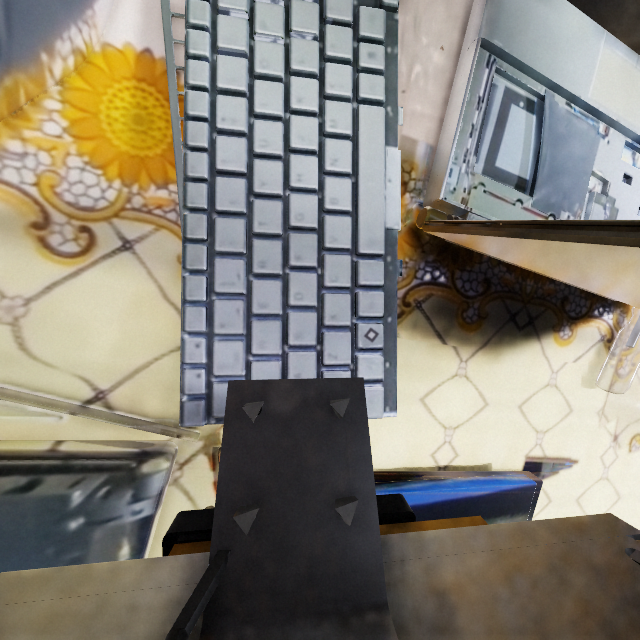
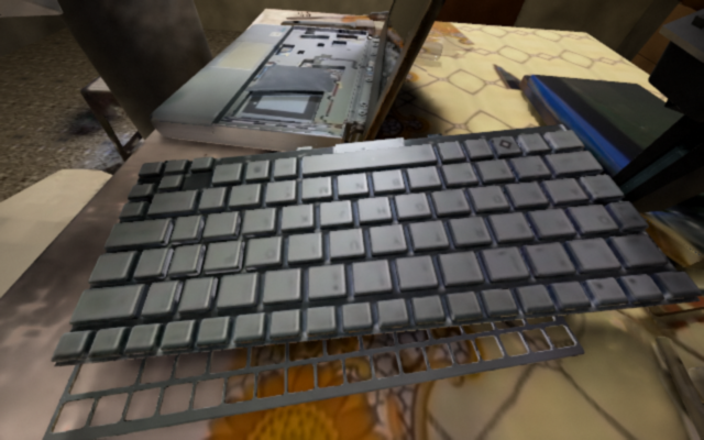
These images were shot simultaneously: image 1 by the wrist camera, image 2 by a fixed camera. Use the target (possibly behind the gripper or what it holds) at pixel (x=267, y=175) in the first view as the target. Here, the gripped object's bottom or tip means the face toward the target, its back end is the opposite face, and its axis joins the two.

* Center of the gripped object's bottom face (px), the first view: (299, 165)
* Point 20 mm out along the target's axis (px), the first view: (267, 158)
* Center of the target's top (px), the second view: (336, 285)
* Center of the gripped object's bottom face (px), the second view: (363, 217)
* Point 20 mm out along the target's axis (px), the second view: (336, 270)
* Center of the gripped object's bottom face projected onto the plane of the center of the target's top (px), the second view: (357, 261)
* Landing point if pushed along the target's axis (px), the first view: (290, 200)
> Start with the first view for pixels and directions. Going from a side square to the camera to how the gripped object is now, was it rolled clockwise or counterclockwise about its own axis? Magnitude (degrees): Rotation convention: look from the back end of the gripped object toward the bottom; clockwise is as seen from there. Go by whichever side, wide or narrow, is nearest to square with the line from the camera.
Counterclockwise, 2.2 degrees
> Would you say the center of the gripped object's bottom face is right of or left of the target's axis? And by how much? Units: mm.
Right, 17.0 mm
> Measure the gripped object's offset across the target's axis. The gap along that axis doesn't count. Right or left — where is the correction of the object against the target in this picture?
Left
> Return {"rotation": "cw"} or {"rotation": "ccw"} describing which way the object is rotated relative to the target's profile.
{"rotation": "cw"}
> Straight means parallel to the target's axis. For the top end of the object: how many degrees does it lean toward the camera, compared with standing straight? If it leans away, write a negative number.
-5.3°
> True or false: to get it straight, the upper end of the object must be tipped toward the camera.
True
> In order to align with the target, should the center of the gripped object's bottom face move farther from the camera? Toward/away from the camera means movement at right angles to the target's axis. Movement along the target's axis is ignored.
Yes
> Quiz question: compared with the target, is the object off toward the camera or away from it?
Toward it
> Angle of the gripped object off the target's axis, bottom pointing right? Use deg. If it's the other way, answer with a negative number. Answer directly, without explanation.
6.7
